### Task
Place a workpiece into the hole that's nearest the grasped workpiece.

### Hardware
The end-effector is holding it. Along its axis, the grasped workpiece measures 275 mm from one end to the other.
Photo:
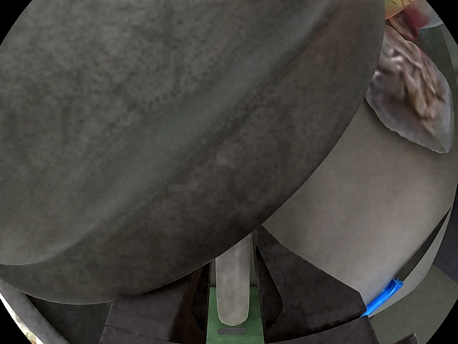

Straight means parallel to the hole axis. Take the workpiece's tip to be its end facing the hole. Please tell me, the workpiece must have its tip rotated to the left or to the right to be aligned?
To the left.
